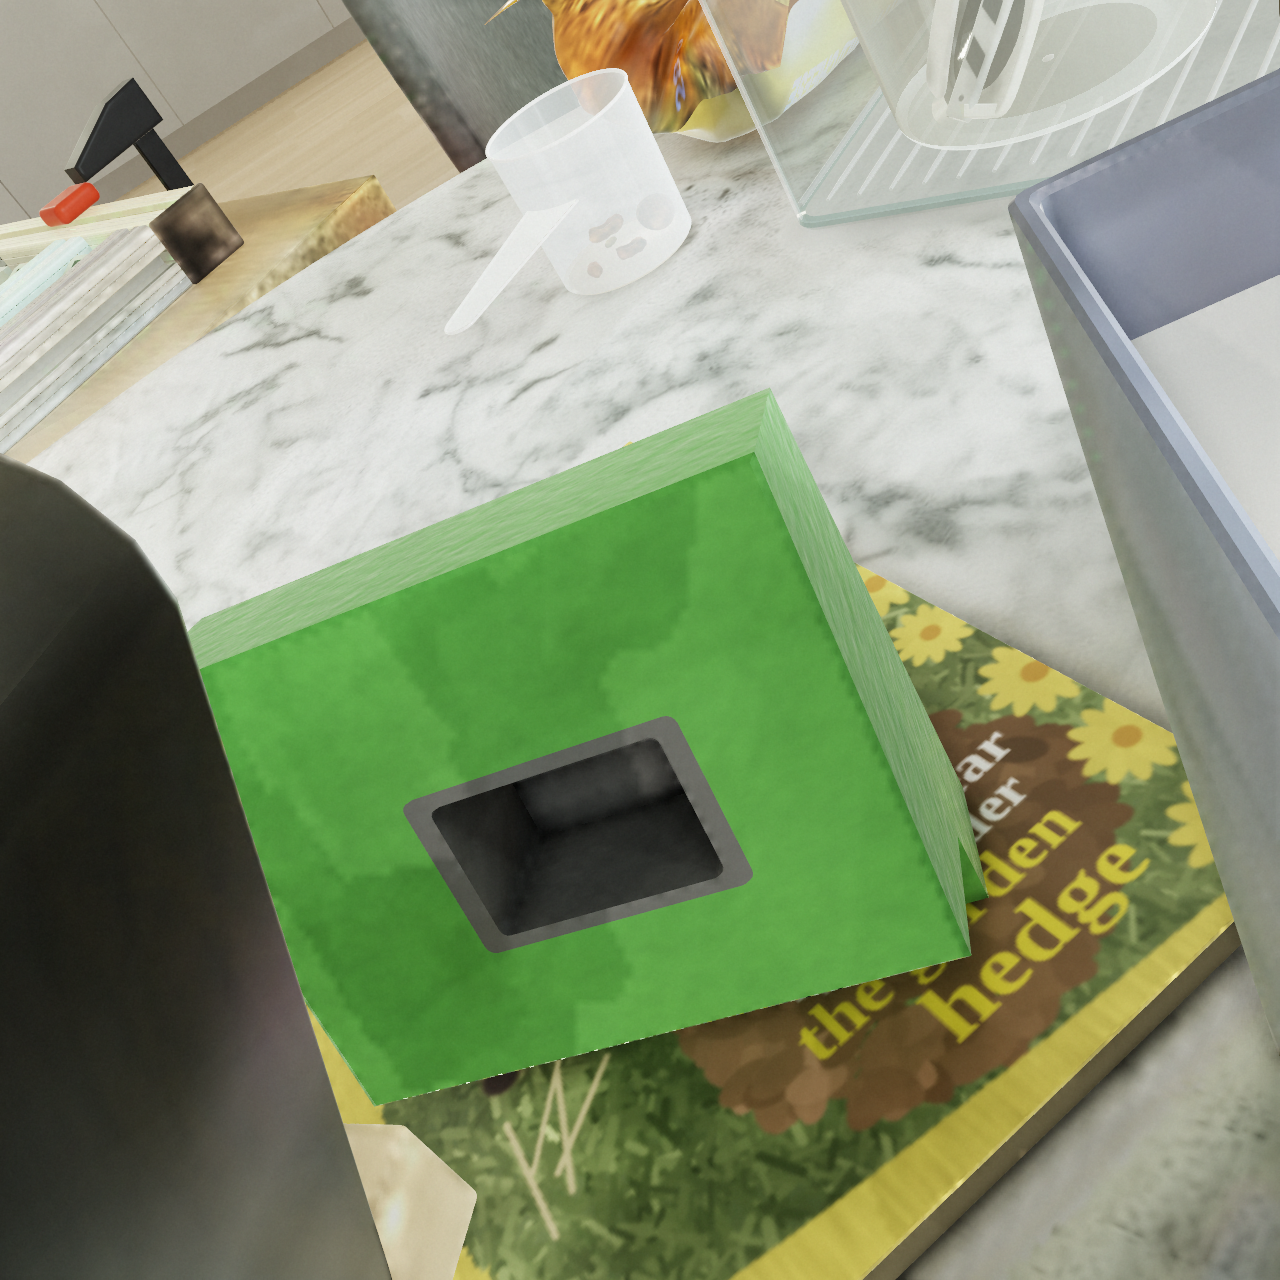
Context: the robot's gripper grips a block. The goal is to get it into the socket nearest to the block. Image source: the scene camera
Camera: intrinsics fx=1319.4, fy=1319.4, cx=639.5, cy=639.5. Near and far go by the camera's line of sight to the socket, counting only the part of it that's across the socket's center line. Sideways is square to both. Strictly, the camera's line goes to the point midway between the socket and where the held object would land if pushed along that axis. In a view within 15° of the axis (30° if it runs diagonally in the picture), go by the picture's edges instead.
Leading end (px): (338, 1154)
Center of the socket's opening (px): (576, 842)
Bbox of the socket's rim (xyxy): [427, 735, 726, 939]
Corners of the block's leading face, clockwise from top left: (196, 1116), (407, 1121), (481, 1192), (279, 1181)
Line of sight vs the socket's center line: 36°
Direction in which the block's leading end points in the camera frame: [0.20, -0.72, 0.67]
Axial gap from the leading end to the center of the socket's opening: 34.6 mm
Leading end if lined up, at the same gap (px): (503, 1055)
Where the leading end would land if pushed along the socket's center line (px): (439, 934)
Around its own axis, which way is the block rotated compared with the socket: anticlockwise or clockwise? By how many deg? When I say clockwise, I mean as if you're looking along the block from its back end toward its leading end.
Clockwise, 6°
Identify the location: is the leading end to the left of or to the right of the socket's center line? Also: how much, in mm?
Left, 11.0 mm
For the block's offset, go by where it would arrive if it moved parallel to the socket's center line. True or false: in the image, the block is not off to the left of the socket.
False
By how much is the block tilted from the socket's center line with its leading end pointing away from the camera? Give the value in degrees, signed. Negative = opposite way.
-21
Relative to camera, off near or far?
Far
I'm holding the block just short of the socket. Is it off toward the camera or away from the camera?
It's off away from the camera.
